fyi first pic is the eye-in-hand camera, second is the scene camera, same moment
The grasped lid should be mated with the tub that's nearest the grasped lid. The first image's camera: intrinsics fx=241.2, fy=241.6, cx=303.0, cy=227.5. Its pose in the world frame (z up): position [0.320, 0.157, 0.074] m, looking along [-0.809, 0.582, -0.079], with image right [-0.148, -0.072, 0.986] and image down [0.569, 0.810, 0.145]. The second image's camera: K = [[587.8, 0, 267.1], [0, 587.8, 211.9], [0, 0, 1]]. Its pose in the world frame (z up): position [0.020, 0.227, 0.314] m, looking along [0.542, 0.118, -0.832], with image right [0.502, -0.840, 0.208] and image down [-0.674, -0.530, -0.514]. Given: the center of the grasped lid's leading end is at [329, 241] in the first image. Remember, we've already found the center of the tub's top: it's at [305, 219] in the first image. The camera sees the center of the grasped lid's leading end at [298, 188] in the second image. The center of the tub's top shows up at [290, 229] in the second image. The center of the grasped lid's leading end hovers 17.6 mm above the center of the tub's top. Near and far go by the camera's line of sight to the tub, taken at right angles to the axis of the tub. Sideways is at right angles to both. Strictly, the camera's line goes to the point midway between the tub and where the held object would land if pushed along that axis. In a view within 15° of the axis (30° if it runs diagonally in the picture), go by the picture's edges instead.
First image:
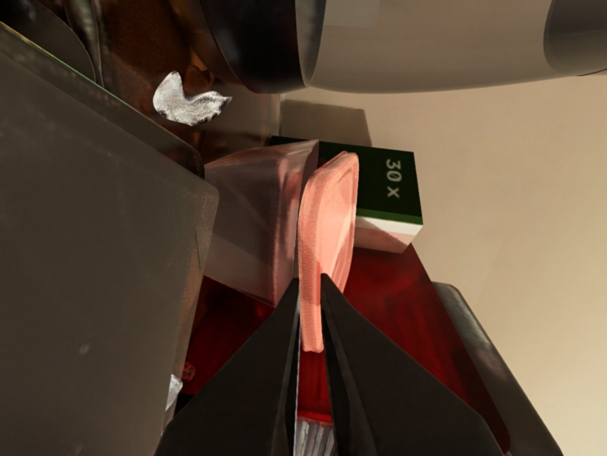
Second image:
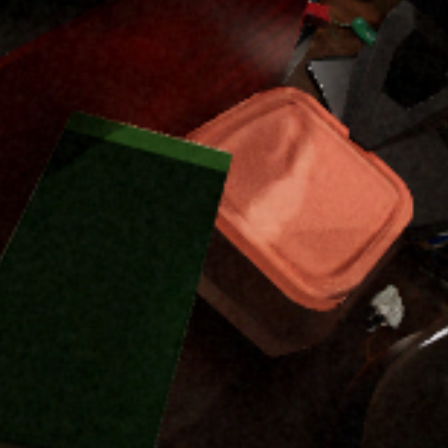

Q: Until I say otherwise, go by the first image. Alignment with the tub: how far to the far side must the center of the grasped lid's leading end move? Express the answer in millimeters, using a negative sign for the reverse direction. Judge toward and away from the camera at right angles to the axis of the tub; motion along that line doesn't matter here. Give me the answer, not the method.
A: 5.5

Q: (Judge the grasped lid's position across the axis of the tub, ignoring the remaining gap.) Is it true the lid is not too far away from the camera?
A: Yes

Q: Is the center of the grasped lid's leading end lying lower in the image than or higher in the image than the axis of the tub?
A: Lower

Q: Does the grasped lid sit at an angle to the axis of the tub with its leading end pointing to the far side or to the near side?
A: Far side

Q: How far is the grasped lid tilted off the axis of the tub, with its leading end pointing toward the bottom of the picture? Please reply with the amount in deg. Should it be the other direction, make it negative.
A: 1

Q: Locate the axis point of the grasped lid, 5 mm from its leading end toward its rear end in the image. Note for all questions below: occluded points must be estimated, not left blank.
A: [336, 242]

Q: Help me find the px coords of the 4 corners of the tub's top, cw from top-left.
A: [320, 135], [307, 243], [286, 329], [302, 161]

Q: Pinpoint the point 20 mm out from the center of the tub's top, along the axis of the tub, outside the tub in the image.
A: [335, 223]

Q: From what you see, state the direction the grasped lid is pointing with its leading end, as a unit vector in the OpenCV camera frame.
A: [-0.94, -0.13, 0.32]

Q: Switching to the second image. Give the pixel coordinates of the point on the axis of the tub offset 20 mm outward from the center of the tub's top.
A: [300, 209]

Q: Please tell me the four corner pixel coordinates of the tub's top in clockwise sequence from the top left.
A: [150, 229], [278, 122], [416, 230], [305, 366]

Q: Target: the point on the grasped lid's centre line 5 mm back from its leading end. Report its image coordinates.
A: [303, 183]

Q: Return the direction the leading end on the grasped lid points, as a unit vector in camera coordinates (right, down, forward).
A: [-0.42, 0.55, 0.72]

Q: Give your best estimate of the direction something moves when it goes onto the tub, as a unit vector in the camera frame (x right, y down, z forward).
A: [-0.21, 0.51, 0.83]

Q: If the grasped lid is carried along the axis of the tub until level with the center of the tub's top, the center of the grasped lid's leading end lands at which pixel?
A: [290, 207]

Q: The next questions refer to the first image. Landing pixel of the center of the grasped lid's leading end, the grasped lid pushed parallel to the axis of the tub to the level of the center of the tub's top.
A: [302, 237]
